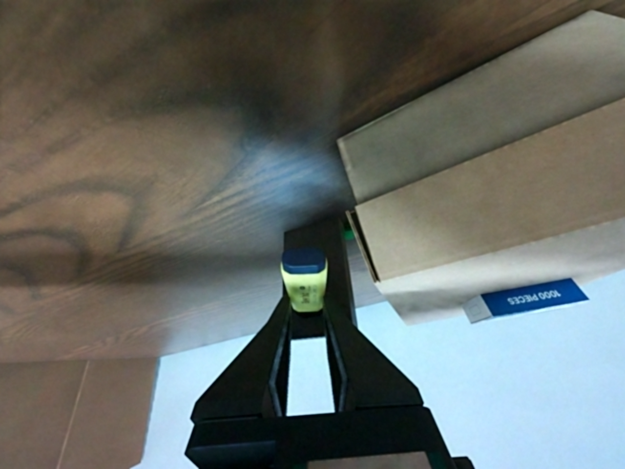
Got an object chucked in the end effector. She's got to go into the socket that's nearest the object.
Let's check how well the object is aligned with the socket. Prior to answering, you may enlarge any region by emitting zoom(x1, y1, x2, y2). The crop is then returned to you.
zoom(190, 210, 360, 380)
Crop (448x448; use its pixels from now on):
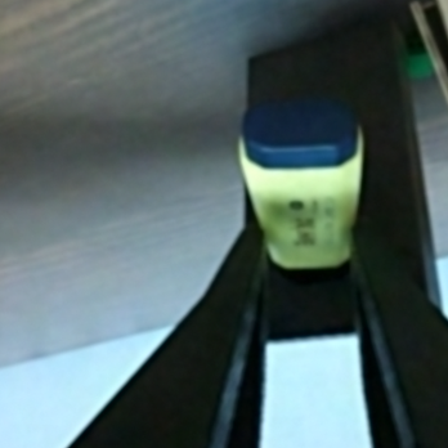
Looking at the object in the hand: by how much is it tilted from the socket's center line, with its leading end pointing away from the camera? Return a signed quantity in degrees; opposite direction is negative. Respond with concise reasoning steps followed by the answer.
Leading end at [311, 244]
50 mm back along its center line: [305, 186]
If it were straight, that would be at [214, 203]
The difference has a component of 66.9 px closer to the camera
At about 3.71 px/mm, that's 66.9 / 3.71 = 18.0 mm
Its back end leans asin(18.0 / 50) = 21° that way, so its leading end points farther from the camera
=> 21
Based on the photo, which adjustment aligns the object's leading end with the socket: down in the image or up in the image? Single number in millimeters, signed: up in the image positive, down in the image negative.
-2.5
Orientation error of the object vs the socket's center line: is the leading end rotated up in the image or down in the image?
Down
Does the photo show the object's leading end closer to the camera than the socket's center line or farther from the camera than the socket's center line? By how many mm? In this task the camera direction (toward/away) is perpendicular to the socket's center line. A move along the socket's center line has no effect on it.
Closer, 2.5 mm
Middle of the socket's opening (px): [316, 255]
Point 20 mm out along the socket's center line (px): [286, 244]
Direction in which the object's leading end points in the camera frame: [0.00, 0.53, 0.85]
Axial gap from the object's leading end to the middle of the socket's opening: 10.8 mm
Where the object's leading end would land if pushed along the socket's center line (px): [325, 250]
